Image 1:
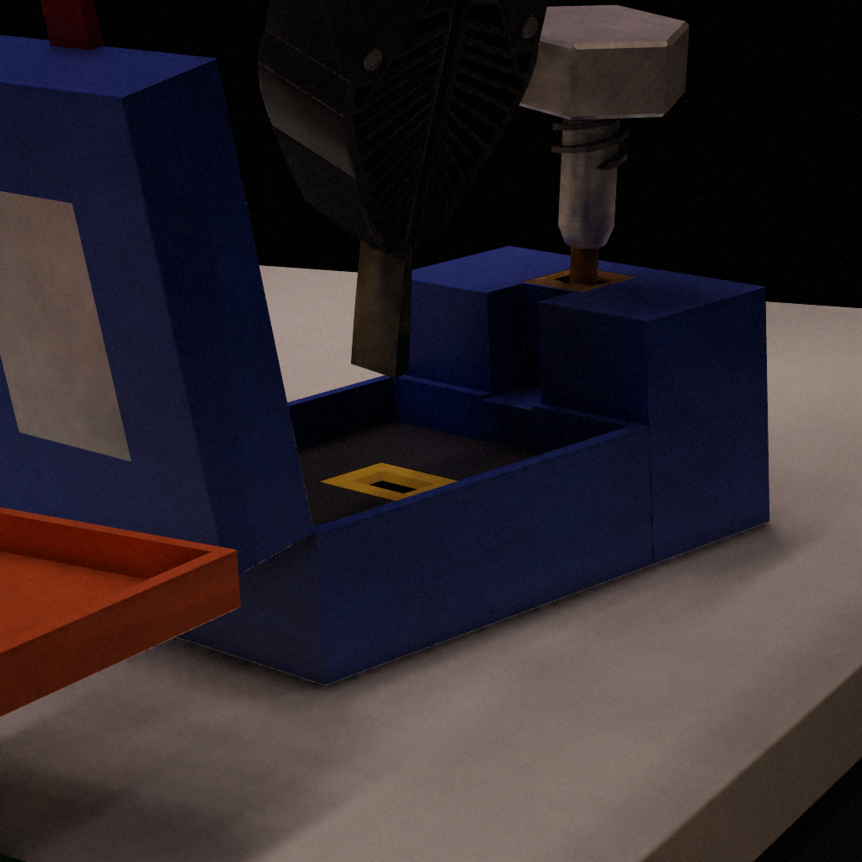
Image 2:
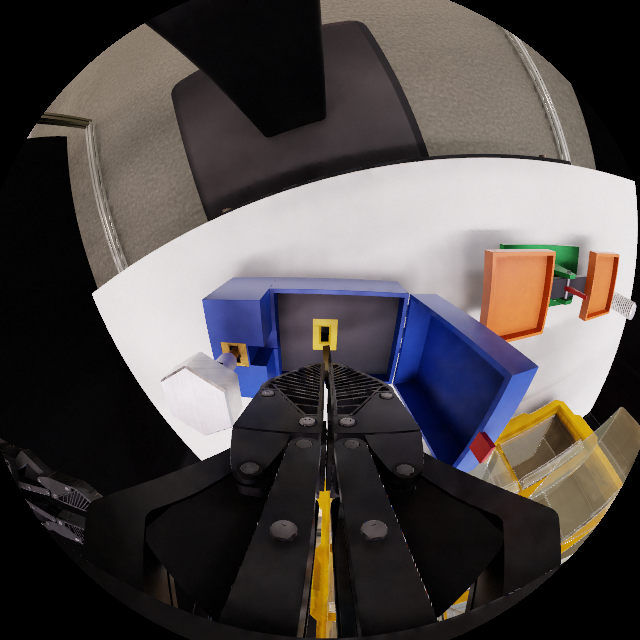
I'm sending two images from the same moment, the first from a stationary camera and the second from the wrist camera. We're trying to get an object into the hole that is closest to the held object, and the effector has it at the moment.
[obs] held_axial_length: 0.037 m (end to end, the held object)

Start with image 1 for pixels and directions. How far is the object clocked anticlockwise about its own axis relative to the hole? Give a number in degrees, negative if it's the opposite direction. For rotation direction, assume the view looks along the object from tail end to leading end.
9
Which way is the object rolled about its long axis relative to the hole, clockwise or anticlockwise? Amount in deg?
9 degrees anticlockwise
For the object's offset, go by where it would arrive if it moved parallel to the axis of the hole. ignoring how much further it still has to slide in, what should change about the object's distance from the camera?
make it farther
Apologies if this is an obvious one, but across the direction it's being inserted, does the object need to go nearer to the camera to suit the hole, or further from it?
further
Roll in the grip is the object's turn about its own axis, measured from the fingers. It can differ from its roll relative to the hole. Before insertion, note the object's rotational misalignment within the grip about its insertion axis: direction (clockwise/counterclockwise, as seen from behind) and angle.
Counterclockwise, 9°
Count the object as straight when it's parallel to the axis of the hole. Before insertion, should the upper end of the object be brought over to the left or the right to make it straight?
left
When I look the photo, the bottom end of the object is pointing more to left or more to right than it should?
left
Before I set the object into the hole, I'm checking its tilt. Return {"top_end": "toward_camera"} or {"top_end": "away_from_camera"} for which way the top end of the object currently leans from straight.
{"top_end": "toward_camera"}
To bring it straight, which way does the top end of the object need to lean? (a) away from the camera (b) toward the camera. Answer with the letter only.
a
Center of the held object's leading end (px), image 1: (379,368)
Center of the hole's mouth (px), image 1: (392,482)
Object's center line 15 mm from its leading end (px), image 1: (383,299)
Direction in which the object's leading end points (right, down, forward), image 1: [-0.06, 0.92, 0.38]
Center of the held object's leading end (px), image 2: (327,353)
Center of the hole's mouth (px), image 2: (324,335)
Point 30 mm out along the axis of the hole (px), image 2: (323,357)
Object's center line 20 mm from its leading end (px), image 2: (327,367)
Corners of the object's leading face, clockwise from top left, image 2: (322,345), (329,344), (331,360), (324,361)
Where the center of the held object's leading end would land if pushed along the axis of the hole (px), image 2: (327,335)
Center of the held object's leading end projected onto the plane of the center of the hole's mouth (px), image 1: (385,484)
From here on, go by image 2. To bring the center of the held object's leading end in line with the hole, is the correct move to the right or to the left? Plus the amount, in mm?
2.0 mm left
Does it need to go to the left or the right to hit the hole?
left
